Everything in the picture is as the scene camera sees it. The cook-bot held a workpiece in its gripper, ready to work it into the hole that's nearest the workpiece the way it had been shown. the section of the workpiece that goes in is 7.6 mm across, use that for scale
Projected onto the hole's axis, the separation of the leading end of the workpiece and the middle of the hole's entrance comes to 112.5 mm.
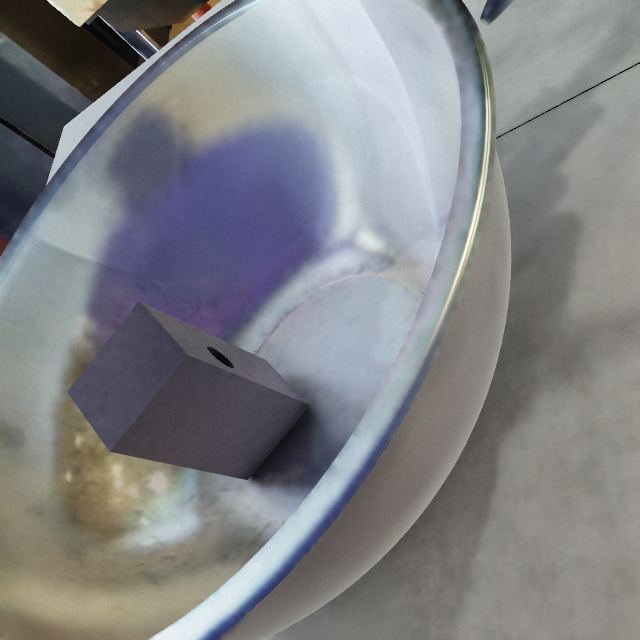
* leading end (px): x=484, y=21
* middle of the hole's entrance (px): x=220, y=357
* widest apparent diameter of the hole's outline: 34 px
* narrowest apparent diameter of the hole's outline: 7 px
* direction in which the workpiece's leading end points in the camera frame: [-0.57, 0.81, 0.14]
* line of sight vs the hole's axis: 78.3 deg
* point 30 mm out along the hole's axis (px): x=288, y=272
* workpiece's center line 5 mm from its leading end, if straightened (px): x=496, y=6
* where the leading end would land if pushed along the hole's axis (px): x=214, y=355

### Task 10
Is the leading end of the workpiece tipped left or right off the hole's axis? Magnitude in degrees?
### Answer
4.4 deg right

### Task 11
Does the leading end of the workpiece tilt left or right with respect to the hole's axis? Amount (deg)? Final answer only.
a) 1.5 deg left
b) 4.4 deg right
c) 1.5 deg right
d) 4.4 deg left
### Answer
b

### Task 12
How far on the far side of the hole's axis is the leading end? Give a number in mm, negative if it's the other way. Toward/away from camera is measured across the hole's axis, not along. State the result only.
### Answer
-4

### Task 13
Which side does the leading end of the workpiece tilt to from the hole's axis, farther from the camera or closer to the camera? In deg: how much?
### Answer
2.8 deg farther

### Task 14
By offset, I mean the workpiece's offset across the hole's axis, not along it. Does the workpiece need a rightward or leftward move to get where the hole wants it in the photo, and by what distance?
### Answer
Rightward, 2 mm

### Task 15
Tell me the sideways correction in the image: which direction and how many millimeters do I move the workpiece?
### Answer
Right, 2 mm
